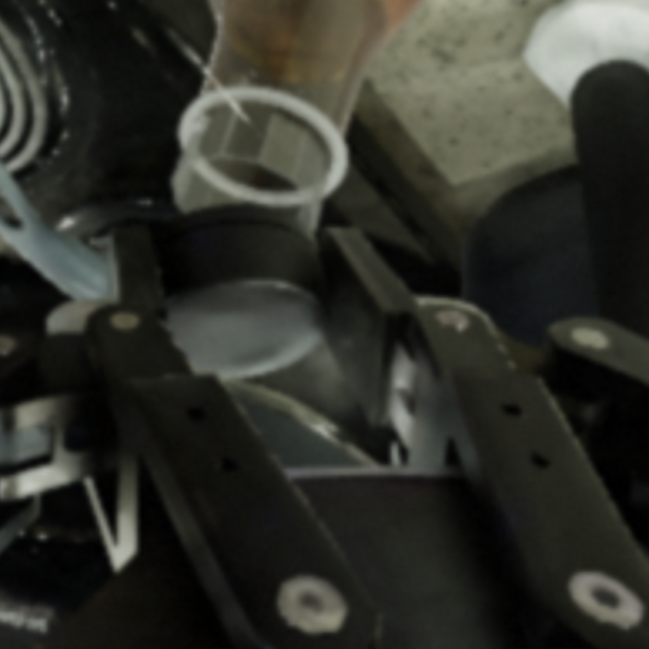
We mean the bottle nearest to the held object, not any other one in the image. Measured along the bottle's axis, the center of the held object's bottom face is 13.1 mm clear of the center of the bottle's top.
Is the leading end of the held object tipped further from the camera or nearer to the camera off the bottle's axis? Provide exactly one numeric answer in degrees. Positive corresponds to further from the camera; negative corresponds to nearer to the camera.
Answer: 6
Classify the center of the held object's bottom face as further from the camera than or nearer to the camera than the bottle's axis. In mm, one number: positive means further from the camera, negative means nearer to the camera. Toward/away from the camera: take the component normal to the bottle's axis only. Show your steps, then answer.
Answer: Leading end at [225, 258], bottle at [242, 204]
Gap along the axis ≈ 13.1 mm
Pushed straight on, it lands at [240, 210]
Its miss has a component of 6.7 px further from the camera
Scale that way ≈ 2.68 px/mm
Offset = 6.7 / 2.68 = 2.5 mm
Answer: 2.5
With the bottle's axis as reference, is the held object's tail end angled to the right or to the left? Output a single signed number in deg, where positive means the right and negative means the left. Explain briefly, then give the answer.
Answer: Leading end at [225, 258]
10 mm back along its center line: [231, 299]
If it were straight, that would be at [213, 298]
The difference has a component of 17.9 px to the right
At about 4.98 px/mm, that's 17.9 / 4.98 = 3.6 mm
Its tail end leans asin(3.6 / 10) = 21° that way, so its leading end points to the left
Answer: 21
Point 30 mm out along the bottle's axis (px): [206, 322]
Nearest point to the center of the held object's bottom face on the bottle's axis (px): [228, 253]
